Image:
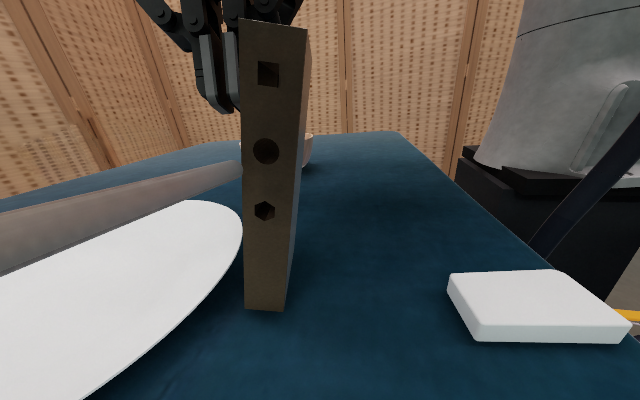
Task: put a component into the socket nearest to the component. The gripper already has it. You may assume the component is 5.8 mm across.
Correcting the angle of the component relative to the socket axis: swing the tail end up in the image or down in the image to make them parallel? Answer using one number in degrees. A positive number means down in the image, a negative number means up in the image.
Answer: 7.8
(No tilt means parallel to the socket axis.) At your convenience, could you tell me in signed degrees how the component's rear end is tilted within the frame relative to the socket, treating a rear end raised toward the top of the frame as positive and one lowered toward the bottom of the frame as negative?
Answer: +7.8°
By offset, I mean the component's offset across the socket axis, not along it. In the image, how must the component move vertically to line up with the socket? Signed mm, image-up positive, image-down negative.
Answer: +2.6 mm
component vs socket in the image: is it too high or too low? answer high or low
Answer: low
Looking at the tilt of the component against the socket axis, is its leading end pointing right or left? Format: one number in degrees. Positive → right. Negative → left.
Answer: 4.2
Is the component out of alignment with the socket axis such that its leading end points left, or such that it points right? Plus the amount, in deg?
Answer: Right, 4.2°
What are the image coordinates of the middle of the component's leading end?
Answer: (235, 168)
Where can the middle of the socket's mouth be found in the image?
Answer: (266, 151)
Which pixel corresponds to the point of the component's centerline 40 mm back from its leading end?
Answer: (108, 209)
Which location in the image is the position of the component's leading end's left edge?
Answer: (226, 168)
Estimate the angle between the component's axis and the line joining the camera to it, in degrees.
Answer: 26.6°
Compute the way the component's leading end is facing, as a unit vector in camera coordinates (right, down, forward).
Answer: [0.07, -0.28, 0.96]
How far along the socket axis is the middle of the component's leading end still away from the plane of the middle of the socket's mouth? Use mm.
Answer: 14.1 mm
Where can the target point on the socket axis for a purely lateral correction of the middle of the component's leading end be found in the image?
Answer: (256, 160)
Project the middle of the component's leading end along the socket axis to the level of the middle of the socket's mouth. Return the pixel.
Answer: (248, 158)
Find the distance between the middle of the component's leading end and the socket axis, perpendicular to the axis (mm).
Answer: 7.5 mm
